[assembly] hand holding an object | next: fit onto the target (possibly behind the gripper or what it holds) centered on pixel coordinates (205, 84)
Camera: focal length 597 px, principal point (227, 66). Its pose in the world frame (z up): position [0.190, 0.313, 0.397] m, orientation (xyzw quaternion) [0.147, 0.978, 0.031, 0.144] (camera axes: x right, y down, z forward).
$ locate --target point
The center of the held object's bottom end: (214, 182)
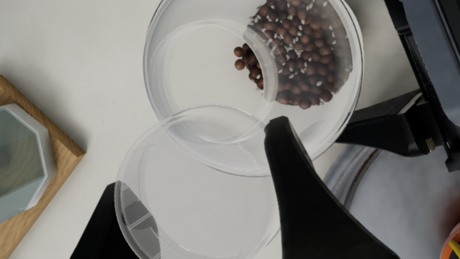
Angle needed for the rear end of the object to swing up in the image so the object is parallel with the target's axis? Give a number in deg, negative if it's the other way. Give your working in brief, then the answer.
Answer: Leading end at (214, 182)
20 mm back along its center line: (196, 196)
If it were straight, that would be at (192, 204)
The difference has a component of 8.5 px up in the image
At about 3.7 px/mm, that's 8.5 / 3.7 = 2.3 mm
Its rear end leans asin(2.3 / 20) = 7° that way, so its leading end points down in the image
=> -7
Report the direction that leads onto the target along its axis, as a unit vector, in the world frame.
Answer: [0.00, 0.00, -1.00]
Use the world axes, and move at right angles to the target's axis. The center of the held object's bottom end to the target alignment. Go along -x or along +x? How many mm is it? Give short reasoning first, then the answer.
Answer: Move right ≈ -7.7 mm, along [-0.95, 0.31, 0.00]
Move down in the image ≈ -26.8 mm, along [0.31, 0.95, 0.00]
x: -7.7 × -0.95 + -26.8 × 0.31 = -1.0 mm
=> 1.0 mm -x
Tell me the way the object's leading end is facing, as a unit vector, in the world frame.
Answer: [0.09, 0.09, -0.99]
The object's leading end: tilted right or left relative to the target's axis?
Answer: Left
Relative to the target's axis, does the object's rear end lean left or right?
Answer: Right
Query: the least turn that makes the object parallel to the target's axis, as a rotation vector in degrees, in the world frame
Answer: [-5, 5, 0]
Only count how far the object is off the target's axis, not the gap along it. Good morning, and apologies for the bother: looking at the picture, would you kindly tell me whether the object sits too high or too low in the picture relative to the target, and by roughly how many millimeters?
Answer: Too low, by 26.8 mm
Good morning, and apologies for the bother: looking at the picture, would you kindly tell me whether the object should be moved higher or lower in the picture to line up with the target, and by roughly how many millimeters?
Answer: Higher, by 26.8 mm
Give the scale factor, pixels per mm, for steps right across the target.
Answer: 3.0
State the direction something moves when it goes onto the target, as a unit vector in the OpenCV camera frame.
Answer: [0.27, -0.10, 0.96]
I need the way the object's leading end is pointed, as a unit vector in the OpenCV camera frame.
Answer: [0.22, 0.01, 0.98]
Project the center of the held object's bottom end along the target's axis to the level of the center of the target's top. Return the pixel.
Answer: (228, 168)
